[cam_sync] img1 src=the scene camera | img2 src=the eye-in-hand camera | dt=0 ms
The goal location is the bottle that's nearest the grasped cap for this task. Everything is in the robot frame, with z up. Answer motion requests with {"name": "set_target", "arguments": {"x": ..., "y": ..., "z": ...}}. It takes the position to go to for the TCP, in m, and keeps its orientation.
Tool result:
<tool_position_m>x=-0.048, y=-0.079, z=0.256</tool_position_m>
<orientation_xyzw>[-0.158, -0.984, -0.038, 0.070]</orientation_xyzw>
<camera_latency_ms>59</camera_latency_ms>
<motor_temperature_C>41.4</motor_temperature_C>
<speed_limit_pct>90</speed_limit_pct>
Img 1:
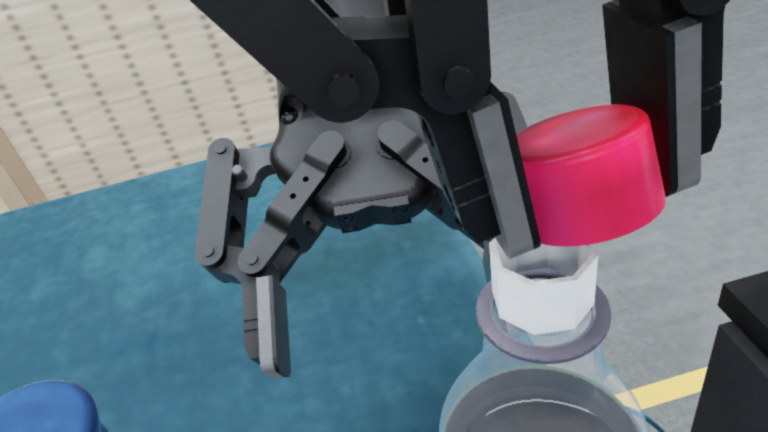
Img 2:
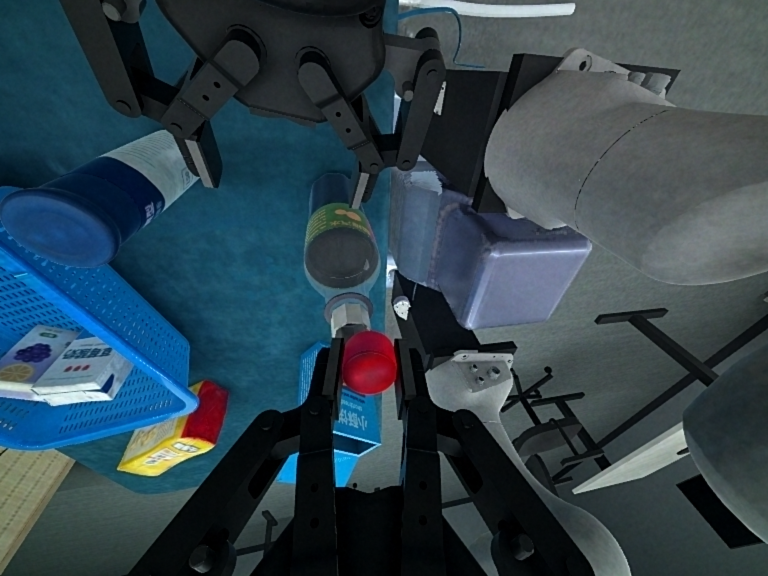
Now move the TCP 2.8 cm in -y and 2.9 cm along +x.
{"name": "set_target", "arguments": {"x": -0.019, "y": -0.107, "z": 0.256}}
